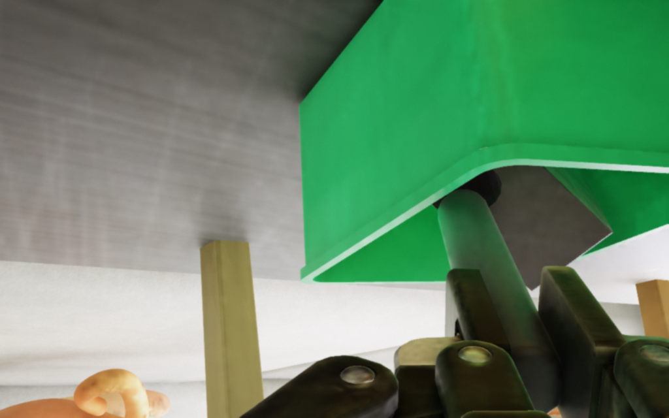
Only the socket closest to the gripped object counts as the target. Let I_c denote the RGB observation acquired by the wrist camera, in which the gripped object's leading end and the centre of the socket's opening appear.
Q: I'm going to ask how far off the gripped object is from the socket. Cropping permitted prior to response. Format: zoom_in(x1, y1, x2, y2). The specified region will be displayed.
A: zoom_in(320, 90, 570, 340)
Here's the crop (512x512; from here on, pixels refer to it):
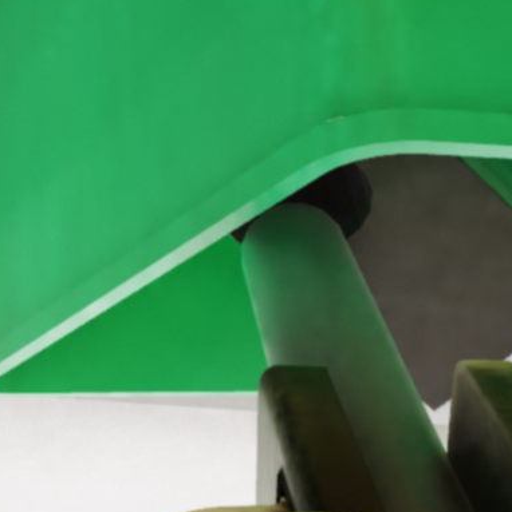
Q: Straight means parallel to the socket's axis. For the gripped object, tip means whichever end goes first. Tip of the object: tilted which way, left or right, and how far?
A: 3° to the left
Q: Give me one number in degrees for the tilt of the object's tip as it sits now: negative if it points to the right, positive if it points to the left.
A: +3°
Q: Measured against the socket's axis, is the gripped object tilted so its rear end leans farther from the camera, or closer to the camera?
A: closer
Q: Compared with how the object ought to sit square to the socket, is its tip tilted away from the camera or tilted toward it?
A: Away from the camera
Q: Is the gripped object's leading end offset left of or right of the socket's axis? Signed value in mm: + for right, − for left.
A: -5
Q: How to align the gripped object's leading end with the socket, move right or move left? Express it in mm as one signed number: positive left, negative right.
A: -5
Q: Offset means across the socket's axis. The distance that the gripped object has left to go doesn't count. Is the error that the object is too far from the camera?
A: Yes
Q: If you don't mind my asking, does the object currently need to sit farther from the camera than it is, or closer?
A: closer
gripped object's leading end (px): [292, 249]
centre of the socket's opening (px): [315, 201]
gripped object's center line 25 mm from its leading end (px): [312, 306]
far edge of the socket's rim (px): [326, 247]
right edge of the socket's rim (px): [372, 188]
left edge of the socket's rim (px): [260, 214]
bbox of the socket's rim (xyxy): [260, 152, 371, 248]
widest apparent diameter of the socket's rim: 113 px
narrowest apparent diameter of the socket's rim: 94 px
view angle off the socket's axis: 31°
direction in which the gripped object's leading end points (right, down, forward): [0.04, -0.31, 0.95]
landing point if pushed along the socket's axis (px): [287, 229]
